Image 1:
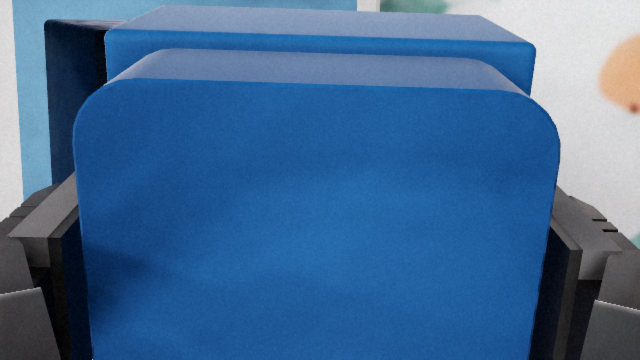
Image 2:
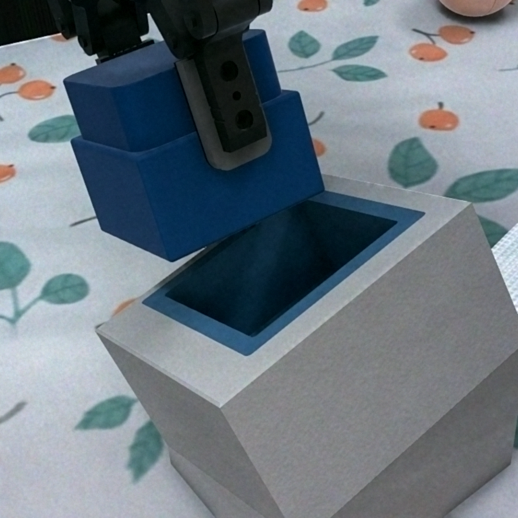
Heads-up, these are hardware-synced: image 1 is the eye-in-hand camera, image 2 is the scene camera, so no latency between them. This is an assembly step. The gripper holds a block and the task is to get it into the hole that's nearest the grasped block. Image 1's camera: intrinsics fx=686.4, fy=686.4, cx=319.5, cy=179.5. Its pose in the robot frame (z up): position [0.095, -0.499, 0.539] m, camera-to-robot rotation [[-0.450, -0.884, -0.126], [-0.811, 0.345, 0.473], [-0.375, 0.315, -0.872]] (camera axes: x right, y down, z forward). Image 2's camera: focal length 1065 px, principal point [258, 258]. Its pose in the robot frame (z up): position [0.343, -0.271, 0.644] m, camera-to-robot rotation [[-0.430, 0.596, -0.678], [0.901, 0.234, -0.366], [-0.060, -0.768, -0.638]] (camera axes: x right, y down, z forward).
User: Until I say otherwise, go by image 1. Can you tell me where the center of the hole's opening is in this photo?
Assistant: [187, 160]

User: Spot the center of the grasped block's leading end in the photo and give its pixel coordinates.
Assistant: [317, 162]

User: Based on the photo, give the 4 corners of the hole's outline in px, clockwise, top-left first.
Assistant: [43, 19], [326, 21], [323, 294], [57, 291]

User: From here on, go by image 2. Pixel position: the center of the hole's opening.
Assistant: [276, 260]

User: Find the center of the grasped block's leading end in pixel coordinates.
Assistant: [209, 212]

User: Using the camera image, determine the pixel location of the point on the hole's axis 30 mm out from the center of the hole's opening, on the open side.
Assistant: [238, 187]

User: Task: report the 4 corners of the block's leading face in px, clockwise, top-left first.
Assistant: [100, 232], [241, 170], [327, 191], [171, 264]

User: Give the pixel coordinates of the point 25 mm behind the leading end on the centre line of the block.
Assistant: [189, 148]

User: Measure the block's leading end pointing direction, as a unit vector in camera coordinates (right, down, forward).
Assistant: [0.27, 0.90, 0.35]

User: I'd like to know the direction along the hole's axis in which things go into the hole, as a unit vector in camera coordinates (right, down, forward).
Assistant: [0.42, 0.80, 0.43]

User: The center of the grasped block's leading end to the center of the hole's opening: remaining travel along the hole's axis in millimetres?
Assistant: 16 mm

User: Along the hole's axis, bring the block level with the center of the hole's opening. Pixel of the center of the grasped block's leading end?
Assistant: [229, 248]

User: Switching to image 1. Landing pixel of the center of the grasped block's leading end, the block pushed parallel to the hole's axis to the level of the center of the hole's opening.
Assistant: [317, 154]

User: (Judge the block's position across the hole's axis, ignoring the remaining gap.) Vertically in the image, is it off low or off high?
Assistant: High

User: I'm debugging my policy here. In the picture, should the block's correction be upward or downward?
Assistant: Downward

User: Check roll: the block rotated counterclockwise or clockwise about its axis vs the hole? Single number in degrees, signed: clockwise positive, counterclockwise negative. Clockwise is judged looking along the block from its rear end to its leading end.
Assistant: 1

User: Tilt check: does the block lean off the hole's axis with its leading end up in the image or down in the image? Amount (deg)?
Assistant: 11° up

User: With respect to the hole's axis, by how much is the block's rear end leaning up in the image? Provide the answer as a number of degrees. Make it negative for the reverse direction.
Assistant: -11

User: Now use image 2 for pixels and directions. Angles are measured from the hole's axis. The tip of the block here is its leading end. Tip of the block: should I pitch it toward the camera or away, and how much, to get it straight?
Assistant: Away, 4°

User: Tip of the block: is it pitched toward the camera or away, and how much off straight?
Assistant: Toward, 4°
